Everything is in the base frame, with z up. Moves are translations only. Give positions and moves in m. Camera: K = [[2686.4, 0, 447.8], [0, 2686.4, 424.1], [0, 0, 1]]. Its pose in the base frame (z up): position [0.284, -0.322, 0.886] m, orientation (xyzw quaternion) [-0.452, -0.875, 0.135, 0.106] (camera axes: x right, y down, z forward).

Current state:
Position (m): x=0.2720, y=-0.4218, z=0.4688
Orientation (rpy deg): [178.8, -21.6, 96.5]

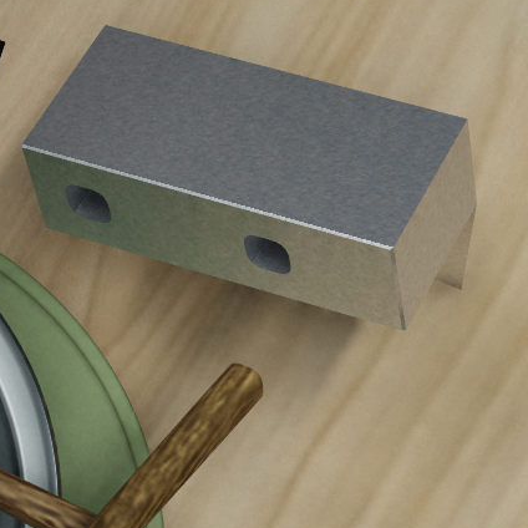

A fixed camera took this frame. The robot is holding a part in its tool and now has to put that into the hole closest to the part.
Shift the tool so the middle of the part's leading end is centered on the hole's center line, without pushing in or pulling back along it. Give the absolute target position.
x=0.2734, y=-0.4304, z=0.4691
